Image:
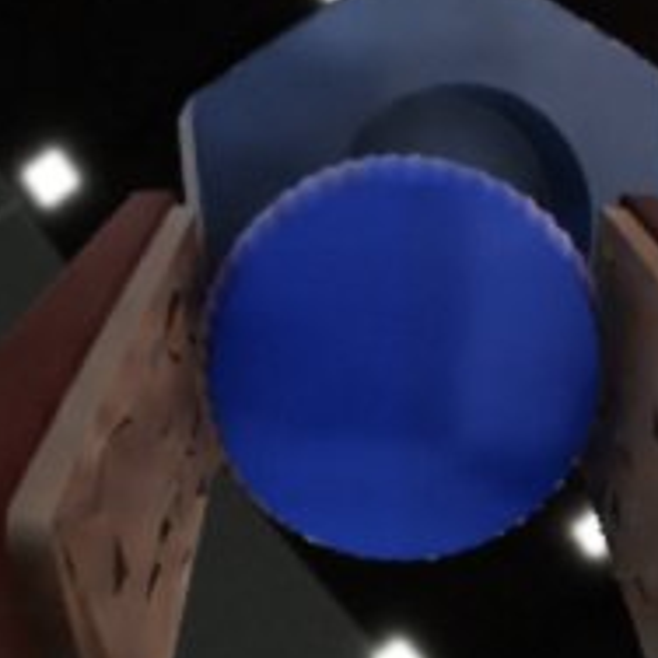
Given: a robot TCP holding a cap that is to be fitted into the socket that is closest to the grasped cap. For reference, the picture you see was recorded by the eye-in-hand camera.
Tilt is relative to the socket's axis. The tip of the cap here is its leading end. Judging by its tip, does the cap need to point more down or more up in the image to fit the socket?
down
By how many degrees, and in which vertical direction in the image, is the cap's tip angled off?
7.2° up
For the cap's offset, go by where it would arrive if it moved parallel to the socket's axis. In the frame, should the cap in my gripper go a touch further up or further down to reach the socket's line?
up
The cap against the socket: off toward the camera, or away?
toward the camera
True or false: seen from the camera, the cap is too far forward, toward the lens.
True
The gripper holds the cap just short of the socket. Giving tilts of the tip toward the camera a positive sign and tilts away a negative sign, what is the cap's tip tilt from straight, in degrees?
-11.8°
